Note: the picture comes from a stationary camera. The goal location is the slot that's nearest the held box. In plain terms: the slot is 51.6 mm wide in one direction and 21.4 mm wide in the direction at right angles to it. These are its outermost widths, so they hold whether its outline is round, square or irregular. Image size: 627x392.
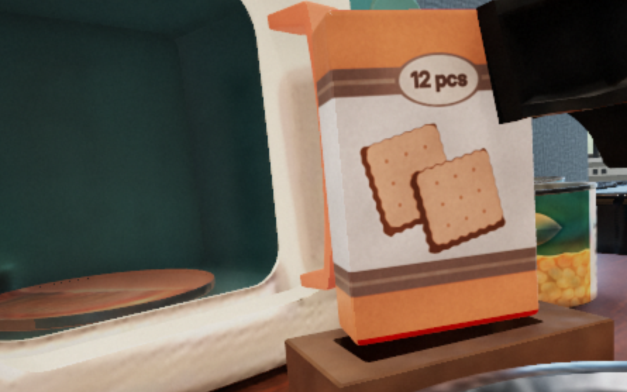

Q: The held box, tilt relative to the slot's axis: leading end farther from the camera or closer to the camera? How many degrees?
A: Farther, 1 degree

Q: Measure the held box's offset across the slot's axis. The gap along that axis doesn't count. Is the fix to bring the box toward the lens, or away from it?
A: Away from the lens, 2.1 mm.

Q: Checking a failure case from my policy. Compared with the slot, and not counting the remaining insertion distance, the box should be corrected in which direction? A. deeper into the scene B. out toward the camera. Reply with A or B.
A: A

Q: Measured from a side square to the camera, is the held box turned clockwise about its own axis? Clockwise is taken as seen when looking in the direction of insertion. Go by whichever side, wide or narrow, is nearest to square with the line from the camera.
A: No

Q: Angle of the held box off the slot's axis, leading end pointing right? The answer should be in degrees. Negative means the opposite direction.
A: +1

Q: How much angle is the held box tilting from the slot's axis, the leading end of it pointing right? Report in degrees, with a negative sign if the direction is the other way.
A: +1

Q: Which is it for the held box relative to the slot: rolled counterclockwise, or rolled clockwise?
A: Clockwise

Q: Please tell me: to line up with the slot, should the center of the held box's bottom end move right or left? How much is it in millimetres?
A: Right, 0.2 mm
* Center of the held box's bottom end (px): (438, 322)
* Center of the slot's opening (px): (439, 330)
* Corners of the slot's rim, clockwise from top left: (331, 339), (494, 306), (546, 321), (366, 363)
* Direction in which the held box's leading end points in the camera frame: [0.08, 0.98, 0.16]
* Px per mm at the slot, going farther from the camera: 1.1
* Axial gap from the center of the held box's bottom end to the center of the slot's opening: 2.8 mm
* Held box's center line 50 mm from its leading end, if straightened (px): (427, 120)
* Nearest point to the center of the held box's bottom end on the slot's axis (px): (439, 319)
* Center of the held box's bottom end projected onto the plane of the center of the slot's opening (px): (439, 333)
